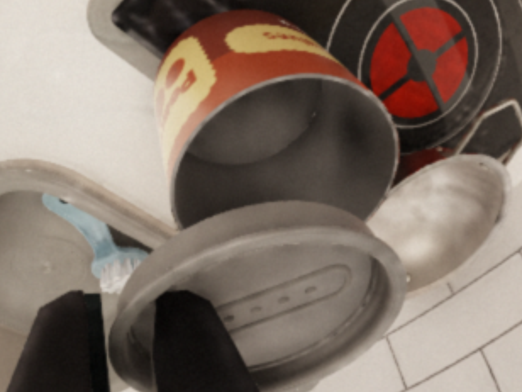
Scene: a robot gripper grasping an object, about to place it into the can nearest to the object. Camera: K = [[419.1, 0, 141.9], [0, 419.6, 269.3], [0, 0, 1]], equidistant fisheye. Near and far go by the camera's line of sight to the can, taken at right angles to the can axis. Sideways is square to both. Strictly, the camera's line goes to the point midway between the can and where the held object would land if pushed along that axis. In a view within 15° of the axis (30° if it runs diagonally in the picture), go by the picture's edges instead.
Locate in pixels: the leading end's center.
(254, 304)
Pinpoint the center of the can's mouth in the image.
(292, 186)
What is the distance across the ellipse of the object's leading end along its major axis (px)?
271 px
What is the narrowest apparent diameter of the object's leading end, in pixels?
158 px
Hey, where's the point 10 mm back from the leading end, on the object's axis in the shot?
(265, 342)
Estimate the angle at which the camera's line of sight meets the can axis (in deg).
45°
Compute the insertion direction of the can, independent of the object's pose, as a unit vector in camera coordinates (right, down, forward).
[-0.07, -0.77, 0.64]
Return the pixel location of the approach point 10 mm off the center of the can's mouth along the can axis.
(304, 212)
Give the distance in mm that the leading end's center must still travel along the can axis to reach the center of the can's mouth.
29.3 mm
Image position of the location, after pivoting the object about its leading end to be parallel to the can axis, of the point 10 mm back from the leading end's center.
(264, 342)
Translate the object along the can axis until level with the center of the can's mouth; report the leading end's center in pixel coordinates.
(228, 215)
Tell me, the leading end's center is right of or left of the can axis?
Left
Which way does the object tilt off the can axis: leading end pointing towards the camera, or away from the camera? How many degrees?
Away, 1°
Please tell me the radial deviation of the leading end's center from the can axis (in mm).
18.8 mm
